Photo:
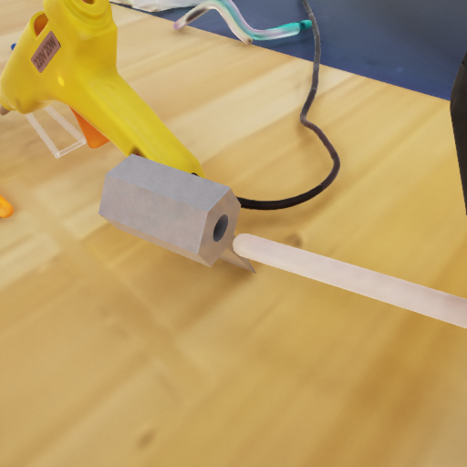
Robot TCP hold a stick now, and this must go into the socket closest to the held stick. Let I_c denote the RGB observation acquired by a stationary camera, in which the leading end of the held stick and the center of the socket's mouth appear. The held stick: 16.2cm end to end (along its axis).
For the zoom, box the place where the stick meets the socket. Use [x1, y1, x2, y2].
[200, 150, 330, 280]
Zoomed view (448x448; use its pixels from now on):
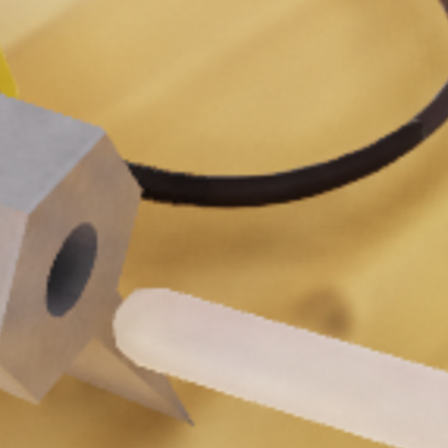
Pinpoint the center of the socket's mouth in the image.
(71, 270)
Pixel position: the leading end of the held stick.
(120, 317)
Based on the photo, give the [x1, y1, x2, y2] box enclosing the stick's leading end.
[104, 285, 137, 348]
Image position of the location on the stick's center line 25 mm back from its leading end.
(358, 392)
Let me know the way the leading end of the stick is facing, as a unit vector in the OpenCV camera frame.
[-0.87, -0.27, 0.42]
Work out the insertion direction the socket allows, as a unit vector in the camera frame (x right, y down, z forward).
[-0.87, -0.33, 0.38]
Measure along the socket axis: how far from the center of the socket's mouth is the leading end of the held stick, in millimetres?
4 mm
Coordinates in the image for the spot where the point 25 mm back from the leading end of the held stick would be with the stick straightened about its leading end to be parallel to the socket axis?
(357, 408)
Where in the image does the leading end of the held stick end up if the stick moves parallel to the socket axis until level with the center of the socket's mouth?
(86, 303)
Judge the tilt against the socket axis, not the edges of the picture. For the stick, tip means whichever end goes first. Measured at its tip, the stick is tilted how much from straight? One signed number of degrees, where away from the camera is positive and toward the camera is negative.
+3°
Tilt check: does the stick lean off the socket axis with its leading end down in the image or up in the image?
down
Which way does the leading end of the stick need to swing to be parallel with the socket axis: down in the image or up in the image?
up
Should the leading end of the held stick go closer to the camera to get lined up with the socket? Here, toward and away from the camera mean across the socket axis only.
yes
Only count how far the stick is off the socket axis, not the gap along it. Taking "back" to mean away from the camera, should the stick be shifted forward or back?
forward
